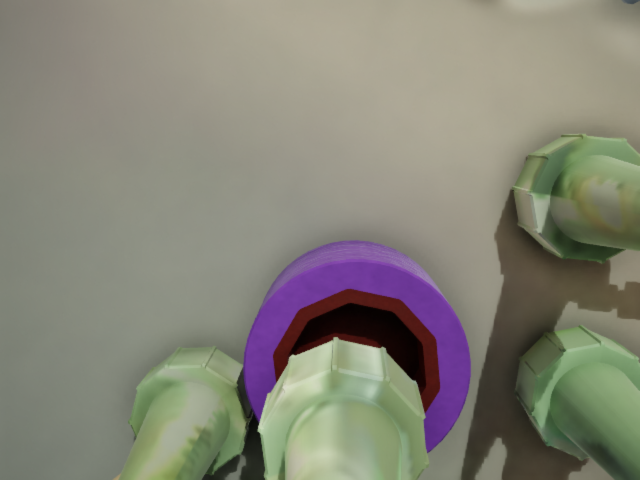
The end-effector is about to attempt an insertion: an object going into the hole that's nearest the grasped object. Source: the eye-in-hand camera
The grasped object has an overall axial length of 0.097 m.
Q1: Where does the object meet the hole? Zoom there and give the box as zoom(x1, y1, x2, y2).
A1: zoom(220, 210, 490, 480)
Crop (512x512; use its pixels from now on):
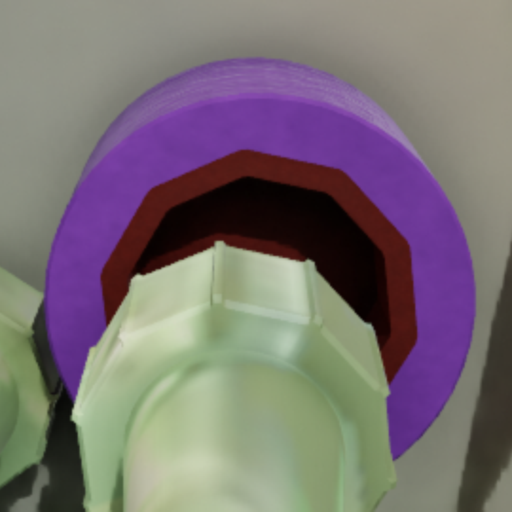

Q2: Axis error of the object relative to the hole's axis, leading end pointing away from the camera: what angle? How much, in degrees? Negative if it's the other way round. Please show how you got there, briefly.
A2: Leading end at (234,379)
20 mm back along its center line: (234,477)
If it were straight, that would be at (237,468)
The difference has a component of 9.4 px away from the camera
At about 10.06 px/mm, that's 9.4 / 10.06 = 0.9 mm
Its back end leans asin(0.9 / 20) = 3° that way, so its leading end points toward the camera
Answer: -3

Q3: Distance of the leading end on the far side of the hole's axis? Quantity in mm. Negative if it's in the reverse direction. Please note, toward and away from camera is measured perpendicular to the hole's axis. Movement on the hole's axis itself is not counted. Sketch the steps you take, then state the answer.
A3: Leading end at (234,379), hole at (259,306)
Gap along the axis ≈ 18.6 mm
Pushed straight in, it lands at (233,318)
Its miss has a component of 10.4 px away from the camera
Scale that way ≈ 7.73 px/mm
Offset = 10.4 / 7.73 = 1.3 mm
Answer: 1.3

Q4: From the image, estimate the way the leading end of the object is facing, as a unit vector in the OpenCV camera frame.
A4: [0.04, -0.20, 0.98]

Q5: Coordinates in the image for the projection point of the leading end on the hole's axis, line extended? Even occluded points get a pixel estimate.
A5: (264,366)
